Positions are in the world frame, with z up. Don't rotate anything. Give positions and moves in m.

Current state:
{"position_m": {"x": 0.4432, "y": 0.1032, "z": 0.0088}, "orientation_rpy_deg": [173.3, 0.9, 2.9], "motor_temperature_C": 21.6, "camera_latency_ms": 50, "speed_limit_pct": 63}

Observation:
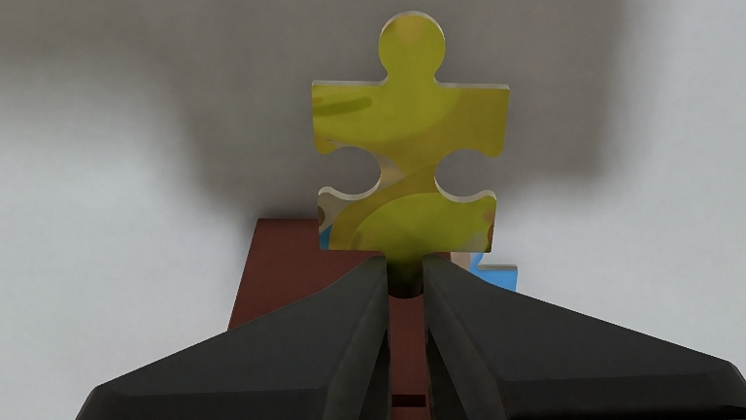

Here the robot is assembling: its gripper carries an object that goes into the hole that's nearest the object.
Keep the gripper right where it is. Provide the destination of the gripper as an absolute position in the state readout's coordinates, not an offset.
{"x": 0.4432, "y": 0.1032, "z": 0.0088}
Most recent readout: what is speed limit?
63%
